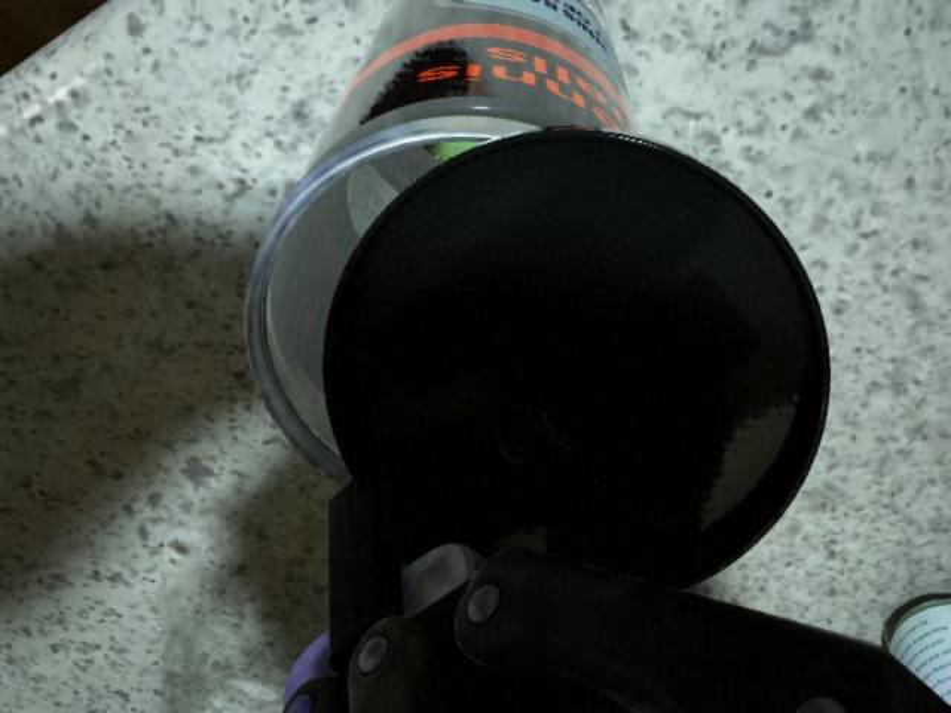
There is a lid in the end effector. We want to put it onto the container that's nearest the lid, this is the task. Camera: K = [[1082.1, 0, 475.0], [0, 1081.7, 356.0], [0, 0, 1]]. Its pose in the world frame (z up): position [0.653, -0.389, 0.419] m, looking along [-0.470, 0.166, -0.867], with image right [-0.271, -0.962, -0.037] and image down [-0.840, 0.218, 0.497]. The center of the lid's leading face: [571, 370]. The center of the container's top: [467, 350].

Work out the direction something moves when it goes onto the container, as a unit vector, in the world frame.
[0.00, 0.00, -1.00]

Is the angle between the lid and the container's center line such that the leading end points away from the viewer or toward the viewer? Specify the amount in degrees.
12.7° away

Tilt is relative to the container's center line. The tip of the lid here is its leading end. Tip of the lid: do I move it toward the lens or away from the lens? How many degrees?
Toward the lens, 12.7°

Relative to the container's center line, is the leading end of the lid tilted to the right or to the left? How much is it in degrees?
6.0° right

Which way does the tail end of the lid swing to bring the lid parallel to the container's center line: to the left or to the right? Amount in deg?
6.0° right

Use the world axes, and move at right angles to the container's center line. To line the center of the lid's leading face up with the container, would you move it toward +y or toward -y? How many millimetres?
16.7 mm +y

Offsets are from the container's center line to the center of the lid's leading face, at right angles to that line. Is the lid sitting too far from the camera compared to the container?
No

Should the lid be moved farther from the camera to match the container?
Yes

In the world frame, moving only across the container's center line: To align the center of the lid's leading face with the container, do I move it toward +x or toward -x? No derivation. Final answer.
+x

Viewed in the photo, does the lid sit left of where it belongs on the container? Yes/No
No

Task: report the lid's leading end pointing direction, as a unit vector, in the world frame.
[-0.24, -0.04, -0.97]

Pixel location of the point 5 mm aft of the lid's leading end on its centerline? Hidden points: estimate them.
[569, 380]

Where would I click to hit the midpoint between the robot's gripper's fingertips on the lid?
[394, 505]

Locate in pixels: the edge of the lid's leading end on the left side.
[336, 361]

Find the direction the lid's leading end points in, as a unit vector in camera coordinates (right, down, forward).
[0.14, -0.29, 0.95]

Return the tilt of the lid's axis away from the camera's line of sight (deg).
18.1

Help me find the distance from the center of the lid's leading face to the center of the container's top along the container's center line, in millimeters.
9.1

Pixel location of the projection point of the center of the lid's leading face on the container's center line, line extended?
[465, 378]

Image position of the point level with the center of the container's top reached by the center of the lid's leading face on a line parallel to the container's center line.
[568, 343]

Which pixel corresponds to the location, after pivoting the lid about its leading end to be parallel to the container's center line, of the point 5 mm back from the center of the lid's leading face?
[572, 387]
